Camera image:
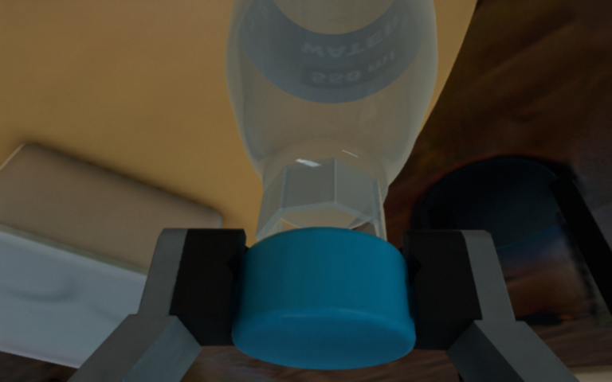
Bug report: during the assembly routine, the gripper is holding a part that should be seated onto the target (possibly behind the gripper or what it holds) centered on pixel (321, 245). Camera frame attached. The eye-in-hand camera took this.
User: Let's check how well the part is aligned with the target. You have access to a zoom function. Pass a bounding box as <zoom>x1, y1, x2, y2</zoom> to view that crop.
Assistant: <zoom>200, 102, 480, 382</zoom>
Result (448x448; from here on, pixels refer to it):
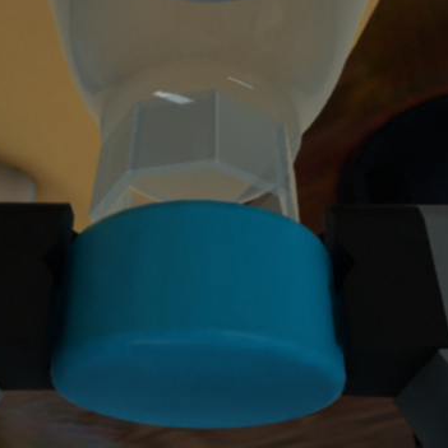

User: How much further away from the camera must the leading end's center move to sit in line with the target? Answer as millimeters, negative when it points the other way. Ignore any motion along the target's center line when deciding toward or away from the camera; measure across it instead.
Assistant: -2

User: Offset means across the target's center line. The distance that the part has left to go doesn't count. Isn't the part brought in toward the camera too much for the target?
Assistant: No

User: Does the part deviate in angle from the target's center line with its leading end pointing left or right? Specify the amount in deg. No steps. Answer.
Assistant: left, 1.3 deg

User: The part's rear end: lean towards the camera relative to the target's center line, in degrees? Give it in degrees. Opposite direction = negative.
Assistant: -7.1

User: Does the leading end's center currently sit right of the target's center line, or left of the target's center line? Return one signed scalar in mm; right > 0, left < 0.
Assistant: 0

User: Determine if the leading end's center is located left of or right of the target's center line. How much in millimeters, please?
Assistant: 0 mm

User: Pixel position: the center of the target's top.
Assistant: (195, 230)

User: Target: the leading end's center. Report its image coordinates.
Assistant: (197, 264)

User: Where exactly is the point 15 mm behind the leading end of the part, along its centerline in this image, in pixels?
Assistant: (196, 394)

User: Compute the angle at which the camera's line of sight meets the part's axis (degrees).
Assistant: 63.6 deg

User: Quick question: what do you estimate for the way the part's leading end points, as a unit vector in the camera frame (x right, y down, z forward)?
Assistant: [0.03, -0.80, 0.60]

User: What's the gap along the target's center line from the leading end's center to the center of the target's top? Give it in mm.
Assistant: 3 mm

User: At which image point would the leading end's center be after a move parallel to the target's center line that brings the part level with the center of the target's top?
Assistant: (198, 241)

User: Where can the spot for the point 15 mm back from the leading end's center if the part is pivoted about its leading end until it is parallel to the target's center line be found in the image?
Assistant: (193, 387)

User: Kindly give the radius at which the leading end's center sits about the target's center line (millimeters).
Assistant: 2 mm
